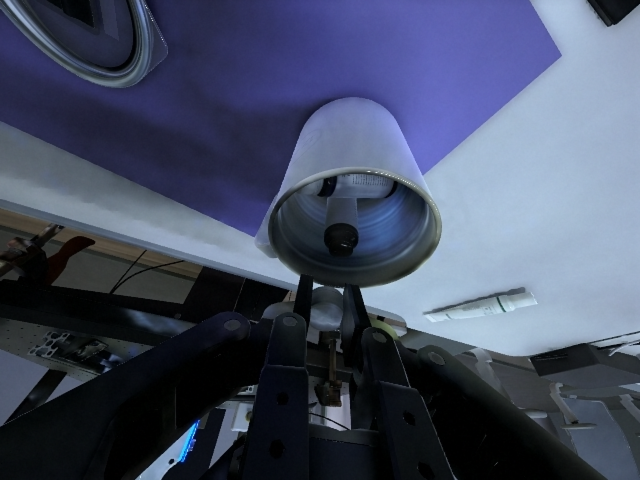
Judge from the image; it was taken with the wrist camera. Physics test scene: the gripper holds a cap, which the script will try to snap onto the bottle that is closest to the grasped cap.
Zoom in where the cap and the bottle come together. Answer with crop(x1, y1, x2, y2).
crop(250, 210, 390, 350)
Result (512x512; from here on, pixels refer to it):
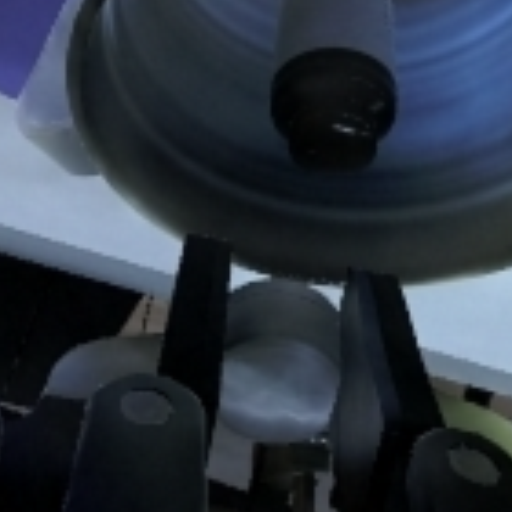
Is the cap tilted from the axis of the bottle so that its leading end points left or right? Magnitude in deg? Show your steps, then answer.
Leading end at (275, 330)
10 mm back along its center line: (274, 376)
If it were straight, that would be at (271, 391)
The difference has a component of 2.5 px right
At about 6.66 px/mm, that's 2.5 / 6.66 = 0.4 mm
Its back end leans asin(0.4 / 10) = 2° that way, so its leading end points left
Final answer: left, 2 deg
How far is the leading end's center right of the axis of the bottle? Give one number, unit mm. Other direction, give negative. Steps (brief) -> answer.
Leading end at (275, 330), bottle at (332, 149)
Gap along the axis ≈ 32.2 mm
Pushed straight on, it lands at (286, 173)
Its miss has a component of 44.6 px left
Scale that way ≈ 5.44 px/mm
Offset = 44.6 / 5.44 = 8.2 mm
Final answer: -8.2
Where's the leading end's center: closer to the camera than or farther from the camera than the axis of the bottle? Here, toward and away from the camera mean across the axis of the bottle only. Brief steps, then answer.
Leading end at (275, 330), bottle at (332, 149)
Gap along the axis ≈ 32.2 mm
Pushed straight on, it lands at (286, 173)
Its miss has a component of 26.6 px farther from the camera
Scale that way ≈ 3.47 px/mm
Offset = 26.6 / 3.47 = 7.7 mm
Final answer: farther
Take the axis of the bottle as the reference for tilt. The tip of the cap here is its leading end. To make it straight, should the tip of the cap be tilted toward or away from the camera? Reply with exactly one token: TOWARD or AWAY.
TOWARD
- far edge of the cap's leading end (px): (275, 381)
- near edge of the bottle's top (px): (334, 119)
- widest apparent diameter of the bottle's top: 89 px
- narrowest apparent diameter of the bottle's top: 58 px
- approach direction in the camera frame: [0.08, -0.72, 0.68]
